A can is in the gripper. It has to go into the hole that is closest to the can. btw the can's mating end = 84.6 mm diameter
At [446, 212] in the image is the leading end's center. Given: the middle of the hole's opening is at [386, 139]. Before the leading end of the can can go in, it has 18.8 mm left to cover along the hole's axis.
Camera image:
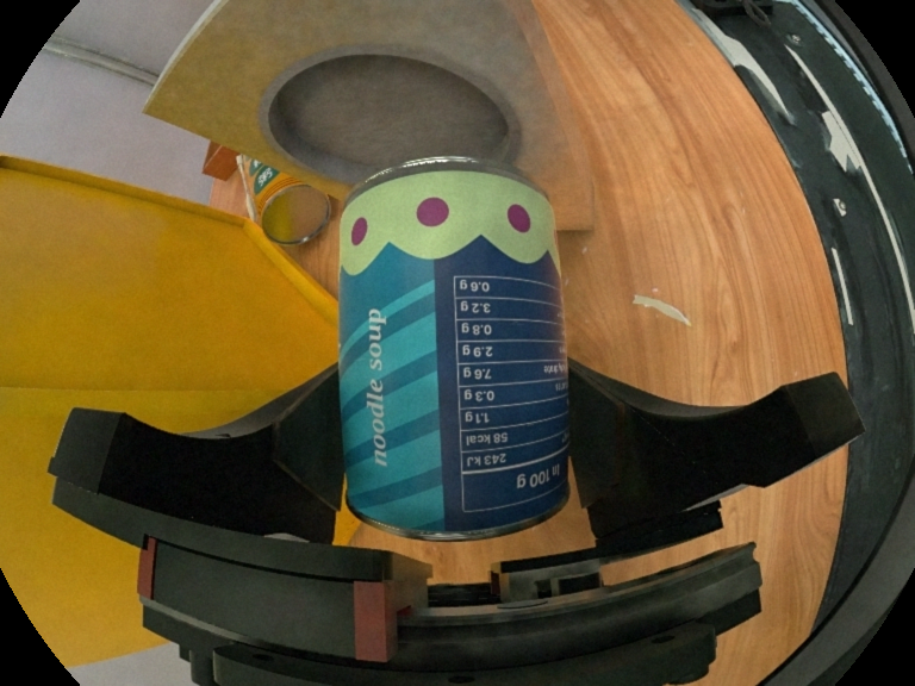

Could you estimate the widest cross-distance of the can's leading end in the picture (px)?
207 px
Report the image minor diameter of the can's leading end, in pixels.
91 px
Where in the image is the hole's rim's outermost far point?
[387, 189]
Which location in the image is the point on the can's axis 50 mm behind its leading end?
[450, 333]
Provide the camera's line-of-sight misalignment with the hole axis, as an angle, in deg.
57°
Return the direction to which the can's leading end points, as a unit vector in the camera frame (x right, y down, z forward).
[-0.04, -1.00, 0.07]
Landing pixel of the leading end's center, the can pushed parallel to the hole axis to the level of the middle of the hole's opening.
[451, 172]
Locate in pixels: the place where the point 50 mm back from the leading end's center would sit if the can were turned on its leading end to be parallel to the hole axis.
[434, 333]
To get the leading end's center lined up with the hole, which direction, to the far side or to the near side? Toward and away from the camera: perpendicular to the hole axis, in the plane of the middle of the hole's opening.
near side
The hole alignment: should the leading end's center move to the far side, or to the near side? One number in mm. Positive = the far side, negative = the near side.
-19.9
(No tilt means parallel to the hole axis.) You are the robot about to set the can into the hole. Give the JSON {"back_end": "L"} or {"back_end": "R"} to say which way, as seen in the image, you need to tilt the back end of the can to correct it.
{"back_end": "L"}
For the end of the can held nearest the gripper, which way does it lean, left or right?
right
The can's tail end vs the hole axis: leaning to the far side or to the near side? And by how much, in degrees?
near side, 4°
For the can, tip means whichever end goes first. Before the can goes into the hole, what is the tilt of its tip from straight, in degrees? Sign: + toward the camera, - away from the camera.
-4°
